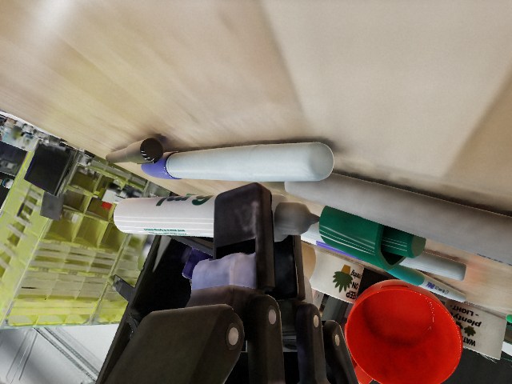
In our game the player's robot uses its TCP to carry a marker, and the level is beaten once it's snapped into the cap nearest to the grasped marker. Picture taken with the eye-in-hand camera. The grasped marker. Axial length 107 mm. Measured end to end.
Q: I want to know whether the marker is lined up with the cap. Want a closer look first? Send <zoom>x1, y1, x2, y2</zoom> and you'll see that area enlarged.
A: <zoom>250, 160, 370, 280</zoom>
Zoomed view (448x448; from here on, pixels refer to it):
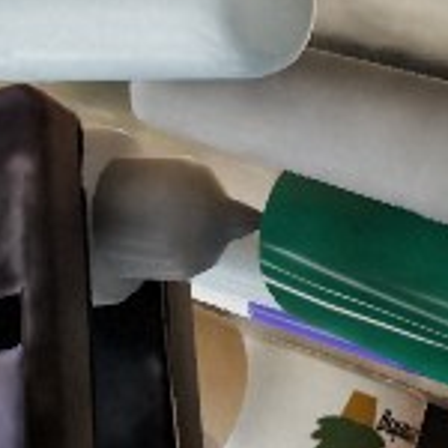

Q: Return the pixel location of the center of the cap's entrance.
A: (317, 231)

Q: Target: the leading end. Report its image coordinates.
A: (267, 220)

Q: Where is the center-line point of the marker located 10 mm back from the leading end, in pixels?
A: (169, 218)

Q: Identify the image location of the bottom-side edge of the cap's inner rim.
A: (300, 310)

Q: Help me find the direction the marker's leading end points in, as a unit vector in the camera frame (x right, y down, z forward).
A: [0.82, -0.03, -0.57]

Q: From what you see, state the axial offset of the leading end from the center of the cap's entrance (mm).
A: 6

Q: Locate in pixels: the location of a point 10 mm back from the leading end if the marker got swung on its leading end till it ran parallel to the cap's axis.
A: (189, 203)

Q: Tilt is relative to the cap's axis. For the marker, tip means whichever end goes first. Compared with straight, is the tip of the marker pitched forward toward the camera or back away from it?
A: The tip is pitched back away from the camera.

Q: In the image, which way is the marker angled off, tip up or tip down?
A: Tip up

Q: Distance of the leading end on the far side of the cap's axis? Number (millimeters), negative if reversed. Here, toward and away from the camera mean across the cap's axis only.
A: 0
